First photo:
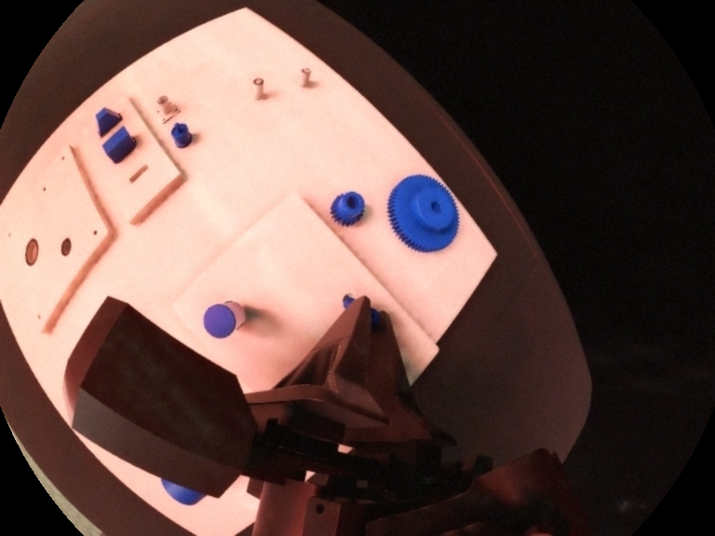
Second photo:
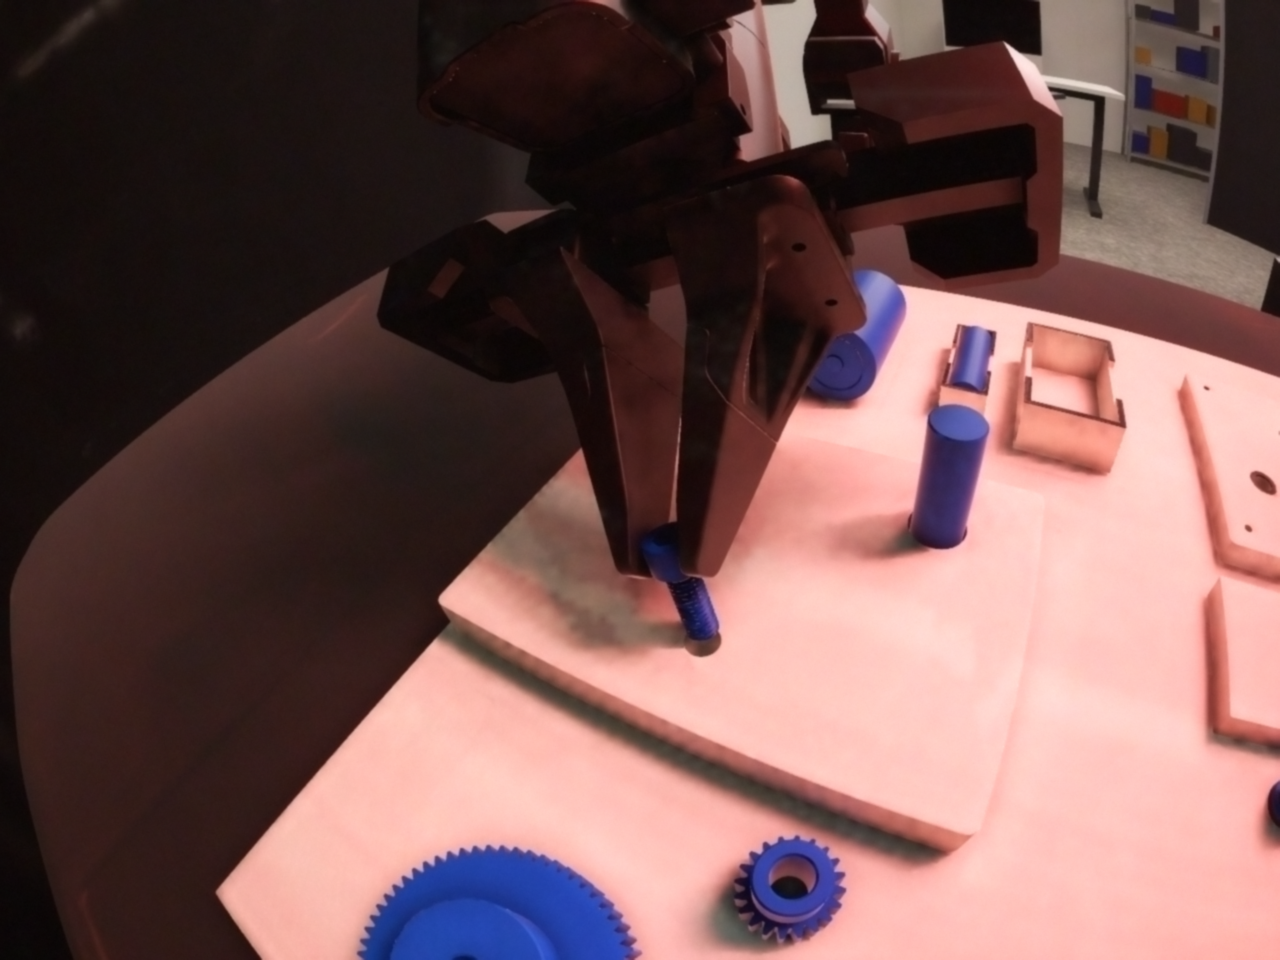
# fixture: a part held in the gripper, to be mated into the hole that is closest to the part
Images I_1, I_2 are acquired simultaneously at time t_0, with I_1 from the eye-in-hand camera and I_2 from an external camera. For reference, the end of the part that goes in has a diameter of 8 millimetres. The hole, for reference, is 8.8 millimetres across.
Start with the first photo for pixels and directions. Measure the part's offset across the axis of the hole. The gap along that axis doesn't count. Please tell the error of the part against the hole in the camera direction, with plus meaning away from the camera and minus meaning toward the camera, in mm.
-1 mm
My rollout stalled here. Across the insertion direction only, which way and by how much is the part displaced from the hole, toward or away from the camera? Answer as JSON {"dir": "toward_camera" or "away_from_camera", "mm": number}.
{"dir": "toward_camera", "mm": 1}
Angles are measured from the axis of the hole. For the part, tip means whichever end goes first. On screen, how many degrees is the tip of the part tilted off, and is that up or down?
16°, up
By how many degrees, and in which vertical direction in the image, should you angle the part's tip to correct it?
16° down
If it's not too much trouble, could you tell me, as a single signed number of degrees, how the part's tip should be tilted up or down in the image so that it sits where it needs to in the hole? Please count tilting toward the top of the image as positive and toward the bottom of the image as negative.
-16°
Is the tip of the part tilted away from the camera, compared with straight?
No
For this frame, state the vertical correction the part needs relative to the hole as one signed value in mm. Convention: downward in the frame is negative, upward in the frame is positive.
+2 mm
